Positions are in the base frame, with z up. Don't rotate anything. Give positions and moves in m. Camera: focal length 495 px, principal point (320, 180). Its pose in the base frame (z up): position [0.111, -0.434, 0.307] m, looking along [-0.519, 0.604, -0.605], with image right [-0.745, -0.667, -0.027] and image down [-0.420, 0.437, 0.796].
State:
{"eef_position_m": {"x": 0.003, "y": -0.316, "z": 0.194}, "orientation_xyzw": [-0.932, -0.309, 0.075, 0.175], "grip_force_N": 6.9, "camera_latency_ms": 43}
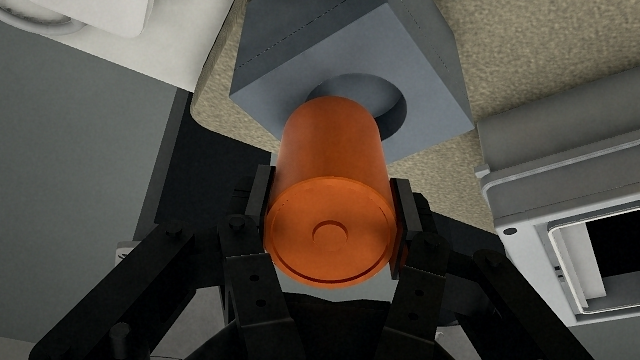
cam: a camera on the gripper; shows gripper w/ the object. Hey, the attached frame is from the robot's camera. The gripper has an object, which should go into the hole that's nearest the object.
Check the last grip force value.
6.9 N
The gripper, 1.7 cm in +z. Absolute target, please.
{"x": 0.003, "y": -0.316, "z": 0.211}
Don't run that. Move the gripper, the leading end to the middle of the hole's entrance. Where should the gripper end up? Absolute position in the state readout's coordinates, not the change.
{"x": -0.004, "y": -0.326, "z": 0.177}
